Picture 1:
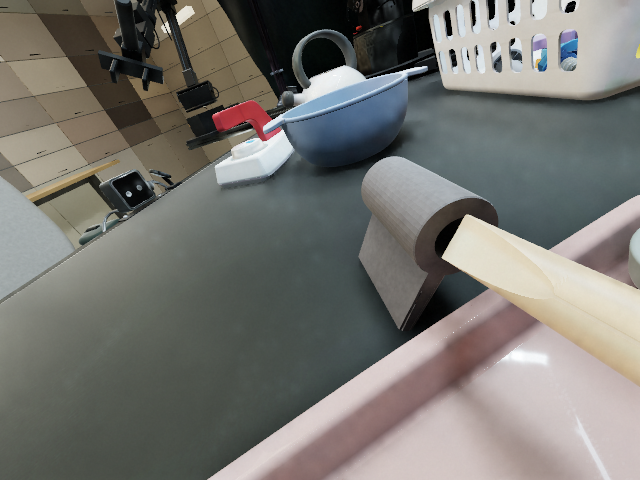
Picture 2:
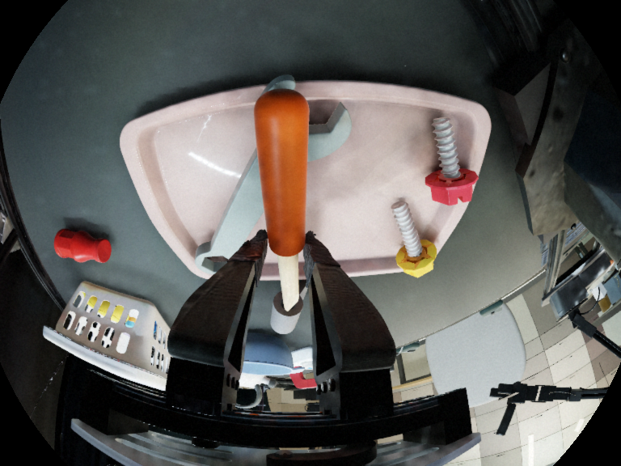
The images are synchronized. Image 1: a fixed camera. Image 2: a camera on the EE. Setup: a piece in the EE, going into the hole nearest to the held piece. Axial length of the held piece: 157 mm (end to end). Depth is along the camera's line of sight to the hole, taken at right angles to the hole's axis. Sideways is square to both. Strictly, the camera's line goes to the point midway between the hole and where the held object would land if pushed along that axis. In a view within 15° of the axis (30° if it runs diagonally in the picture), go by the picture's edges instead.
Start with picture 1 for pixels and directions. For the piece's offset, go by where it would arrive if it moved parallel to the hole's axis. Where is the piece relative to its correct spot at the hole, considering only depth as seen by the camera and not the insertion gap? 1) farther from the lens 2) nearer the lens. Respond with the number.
2
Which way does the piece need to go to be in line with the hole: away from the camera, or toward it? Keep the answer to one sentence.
It needs to go away from the camera.
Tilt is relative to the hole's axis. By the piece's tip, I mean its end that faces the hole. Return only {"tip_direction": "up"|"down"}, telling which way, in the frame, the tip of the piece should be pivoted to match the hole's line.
{"tip_direction": "up"}
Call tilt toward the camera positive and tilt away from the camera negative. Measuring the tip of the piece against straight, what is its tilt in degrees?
+5°
